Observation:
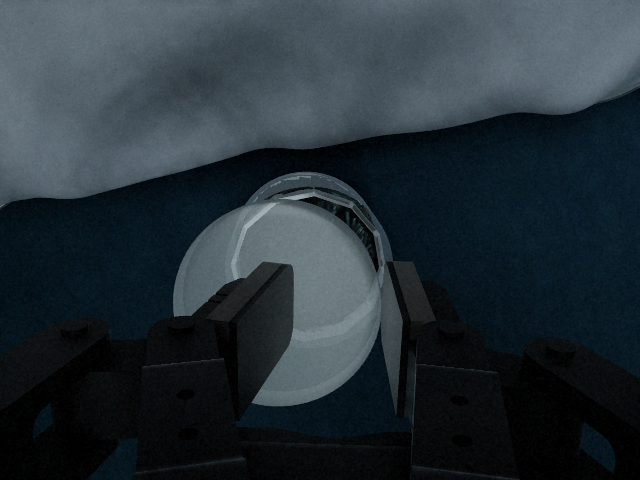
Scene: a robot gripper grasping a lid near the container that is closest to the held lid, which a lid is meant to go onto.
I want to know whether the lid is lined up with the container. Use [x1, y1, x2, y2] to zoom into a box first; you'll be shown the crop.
[110, 90, 500, 480]
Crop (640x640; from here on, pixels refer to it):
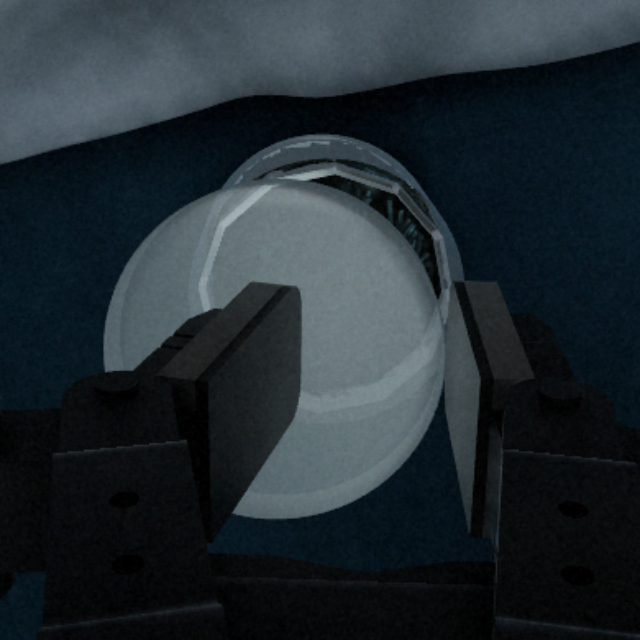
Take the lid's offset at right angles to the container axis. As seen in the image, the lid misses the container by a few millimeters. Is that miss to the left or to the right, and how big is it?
To the left, 8.7 mm
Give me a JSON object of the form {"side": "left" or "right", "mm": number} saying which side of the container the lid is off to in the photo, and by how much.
{"side": "left", "mm": 8.7}
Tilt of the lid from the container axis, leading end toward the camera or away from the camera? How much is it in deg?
7° away
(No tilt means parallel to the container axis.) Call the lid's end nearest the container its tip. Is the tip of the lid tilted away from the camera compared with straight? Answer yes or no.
yes
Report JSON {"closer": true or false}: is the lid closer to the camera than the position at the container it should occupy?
{"closer": false}
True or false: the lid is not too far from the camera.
False
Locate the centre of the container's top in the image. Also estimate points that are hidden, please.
[327, 293]
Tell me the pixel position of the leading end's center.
[280, 339]
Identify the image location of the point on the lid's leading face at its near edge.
[272, 178]
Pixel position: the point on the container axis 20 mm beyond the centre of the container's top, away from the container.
[331, 326]
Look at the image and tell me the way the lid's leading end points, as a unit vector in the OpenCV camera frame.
[0.02, -0.12, 0.99]
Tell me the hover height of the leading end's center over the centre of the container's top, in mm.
20.5
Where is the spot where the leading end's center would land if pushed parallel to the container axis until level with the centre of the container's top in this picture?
[281, 304]
